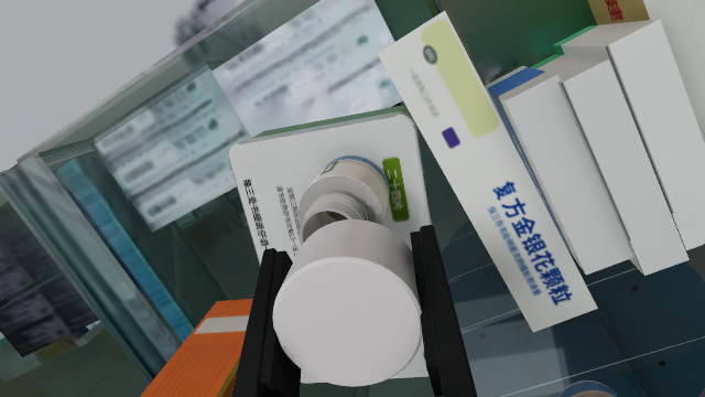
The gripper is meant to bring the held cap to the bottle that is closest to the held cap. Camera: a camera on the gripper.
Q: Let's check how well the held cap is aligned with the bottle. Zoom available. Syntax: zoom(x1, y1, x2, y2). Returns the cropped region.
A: zoom(230, 120, 500, 390)
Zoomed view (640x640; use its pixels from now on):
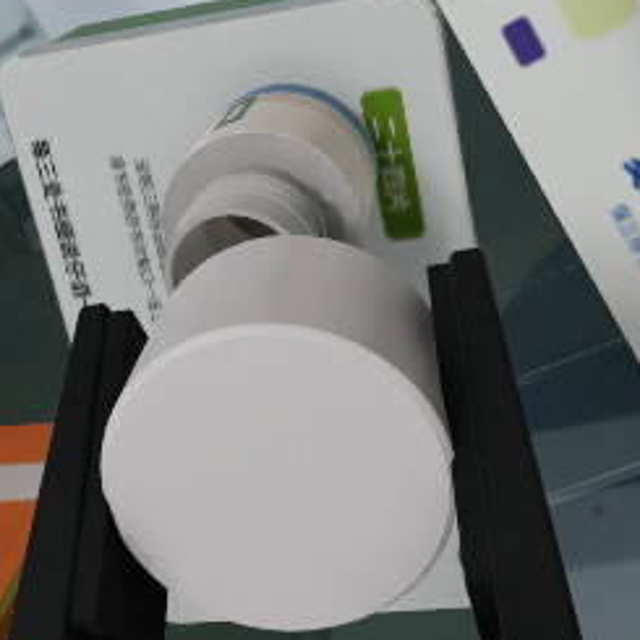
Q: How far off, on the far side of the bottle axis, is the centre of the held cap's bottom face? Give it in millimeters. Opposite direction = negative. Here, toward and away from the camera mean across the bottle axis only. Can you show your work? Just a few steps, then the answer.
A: Leading end at (298, 372), bottle at (235, 277)
Gap along the axis ≈ 40.9 mm
Pushed straight on, it lands at (333, 255)
Its miss has a component of 57.1 px nearer to the camera
Scale that way ≈ 5.23 px/mm
Offset = 57.1 / 5.23 = 10.9 mm
Answer: -10.9
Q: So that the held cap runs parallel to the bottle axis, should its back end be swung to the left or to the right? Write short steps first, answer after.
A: Leading end at (298, 372)
20 mm back along its center line: (282, 456)
If it were straight, that would be at (273, 457)
The difference has a component of 7.8 px to the right
At about 8.54 px/mm, that's 7.8 / 8.54 = 0.9 mm
Its back end leans asin(0.9 / 20) = 3° that way, so its leading end points to the left
Answer: left
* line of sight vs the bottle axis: 27°
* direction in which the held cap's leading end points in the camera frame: [0.10, -0.32, 0.94]
